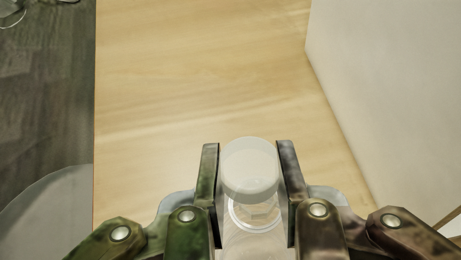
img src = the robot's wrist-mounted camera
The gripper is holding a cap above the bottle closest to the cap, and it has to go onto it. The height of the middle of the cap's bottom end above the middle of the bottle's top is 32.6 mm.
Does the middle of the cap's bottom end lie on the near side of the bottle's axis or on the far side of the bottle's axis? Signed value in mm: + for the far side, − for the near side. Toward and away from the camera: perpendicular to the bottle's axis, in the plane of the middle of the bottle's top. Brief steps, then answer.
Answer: Lower end at (249, 175), bottle at (256, 195)
Gap along the axis ≈ 32.6 mm
Pushed straight on, it lands at (250, 205)
Its miss has a component of 9.6 px to the near side
Scale that way ≈ 1.92 px/mm
Offset = 9.6 / 1.92 = 5.0 mm
So: -5.0

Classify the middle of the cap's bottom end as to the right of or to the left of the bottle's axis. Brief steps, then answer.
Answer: Lower end at (249, 175), bottle at (256, 195)
Gap along the axis ≈ 32.6 mm
Pushed straight on, it lands at (250, 205)
Its miss has a component of 6.2 px left
Scale that way ≈ 2.04 px/mm
Offset = 6.2 / 2.04 = 3.0 mm
So: left

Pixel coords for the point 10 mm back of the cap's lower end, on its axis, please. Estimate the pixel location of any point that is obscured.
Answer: (249, 163)

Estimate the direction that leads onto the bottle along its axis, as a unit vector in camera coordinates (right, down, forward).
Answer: [0.06, 0.55, 0.83]

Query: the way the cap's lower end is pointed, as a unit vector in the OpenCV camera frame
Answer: [0.07, 0.56, 0.82]

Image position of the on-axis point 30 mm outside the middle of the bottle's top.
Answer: (257, 167)

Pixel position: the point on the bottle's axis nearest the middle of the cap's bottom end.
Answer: (257, 164)

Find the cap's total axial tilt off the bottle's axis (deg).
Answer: 1°
